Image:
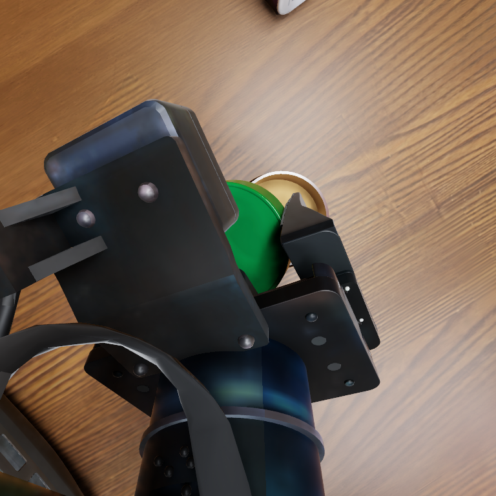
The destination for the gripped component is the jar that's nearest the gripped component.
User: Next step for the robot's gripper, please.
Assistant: Swing the gripped component's tail end 15 deg right and 11 deg toward the top of the picture, pivoting on its leading end. Shift the gripped component 30 mm right and 14 mm toward the top of the picture. Then push it straight on.
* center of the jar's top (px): [282, 218]
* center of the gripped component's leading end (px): [234, 240]
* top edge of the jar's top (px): [282, 170]
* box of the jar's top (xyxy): [235, 171, 328, 265]
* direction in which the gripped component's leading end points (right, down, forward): [0.22, -0.20, 0.95]

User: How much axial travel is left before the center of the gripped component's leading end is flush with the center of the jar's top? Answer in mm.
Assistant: Can't tell exactly when looking along the axis: probably 19 to 42 mm. A side view would settle it.
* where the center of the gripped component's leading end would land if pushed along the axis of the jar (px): [234, 240]
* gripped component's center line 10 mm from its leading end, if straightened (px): [234, 240]
